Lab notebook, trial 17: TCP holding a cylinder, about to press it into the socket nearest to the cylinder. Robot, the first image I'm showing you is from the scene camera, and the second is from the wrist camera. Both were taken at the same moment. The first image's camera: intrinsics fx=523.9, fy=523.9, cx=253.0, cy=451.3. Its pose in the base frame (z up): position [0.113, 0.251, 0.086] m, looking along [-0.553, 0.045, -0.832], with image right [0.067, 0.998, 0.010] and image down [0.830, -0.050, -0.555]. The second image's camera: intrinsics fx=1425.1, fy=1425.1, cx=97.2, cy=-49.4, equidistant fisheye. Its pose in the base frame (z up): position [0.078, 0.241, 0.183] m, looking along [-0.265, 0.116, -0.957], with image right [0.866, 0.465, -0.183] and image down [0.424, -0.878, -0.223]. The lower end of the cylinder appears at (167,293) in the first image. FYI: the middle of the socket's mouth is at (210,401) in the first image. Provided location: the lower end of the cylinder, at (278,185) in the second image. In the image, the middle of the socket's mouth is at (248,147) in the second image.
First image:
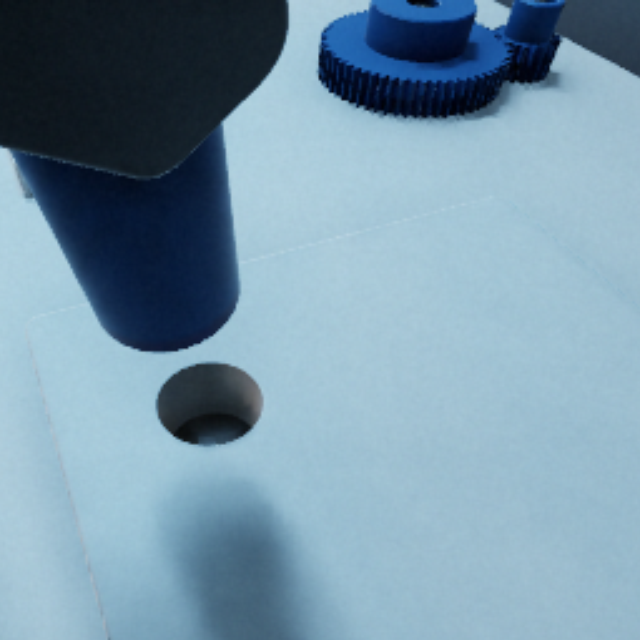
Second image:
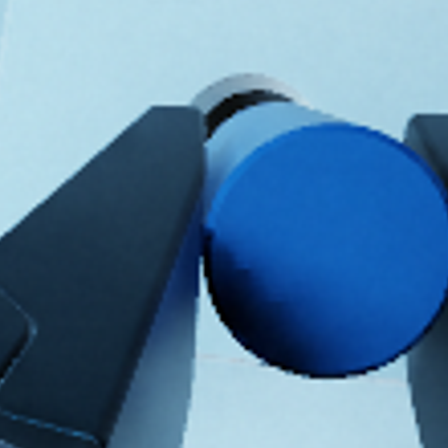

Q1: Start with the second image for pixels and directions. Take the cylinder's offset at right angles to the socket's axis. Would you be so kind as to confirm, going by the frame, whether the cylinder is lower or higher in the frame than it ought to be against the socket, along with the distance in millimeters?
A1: Lower, 6.2 mm
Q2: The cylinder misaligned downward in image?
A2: Yes
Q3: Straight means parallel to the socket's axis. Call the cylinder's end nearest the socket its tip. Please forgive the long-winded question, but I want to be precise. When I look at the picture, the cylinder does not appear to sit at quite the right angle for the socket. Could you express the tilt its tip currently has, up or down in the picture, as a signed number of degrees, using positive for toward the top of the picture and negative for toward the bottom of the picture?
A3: +8.6°
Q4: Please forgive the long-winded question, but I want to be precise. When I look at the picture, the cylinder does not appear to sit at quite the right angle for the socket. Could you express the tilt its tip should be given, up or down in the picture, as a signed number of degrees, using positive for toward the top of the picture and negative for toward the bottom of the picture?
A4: -8.6°
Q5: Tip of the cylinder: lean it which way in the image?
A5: Right
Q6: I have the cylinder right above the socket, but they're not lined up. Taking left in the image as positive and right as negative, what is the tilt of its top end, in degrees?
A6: -7.0°
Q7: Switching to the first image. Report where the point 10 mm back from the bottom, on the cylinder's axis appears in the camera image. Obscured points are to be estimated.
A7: (145,218)
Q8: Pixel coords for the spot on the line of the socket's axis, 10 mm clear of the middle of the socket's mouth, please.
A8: (205,357)
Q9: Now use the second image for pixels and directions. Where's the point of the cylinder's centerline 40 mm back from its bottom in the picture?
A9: (318,235)
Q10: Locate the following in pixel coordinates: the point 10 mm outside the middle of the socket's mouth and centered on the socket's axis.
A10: (241,139)
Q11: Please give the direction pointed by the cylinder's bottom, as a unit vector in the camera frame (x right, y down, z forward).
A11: [0.06, 0.08, 1.00]
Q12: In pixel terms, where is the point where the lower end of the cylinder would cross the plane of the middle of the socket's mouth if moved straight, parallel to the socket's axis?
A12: (292,200)
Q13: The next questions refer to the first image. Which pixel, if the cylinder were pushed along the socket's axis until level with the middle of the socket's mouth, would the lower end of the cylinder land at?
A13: (190,440)
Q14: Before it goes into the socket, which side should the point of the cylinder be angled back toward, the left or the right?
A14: It should be angled back toward the left.
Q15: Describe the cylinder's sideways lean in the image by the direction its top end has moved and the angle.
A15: Left, 5.1°
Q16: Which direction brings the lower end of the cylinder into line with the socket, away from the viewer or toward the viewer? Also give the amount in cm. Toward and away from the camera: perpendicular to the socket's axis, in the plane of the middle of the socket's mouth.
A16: Away, 0.70 cm
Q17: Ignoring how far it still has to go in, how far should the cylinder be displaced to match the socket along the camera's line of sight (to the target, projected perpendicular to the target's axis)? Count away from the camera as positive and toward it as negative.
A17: +7.0 mm
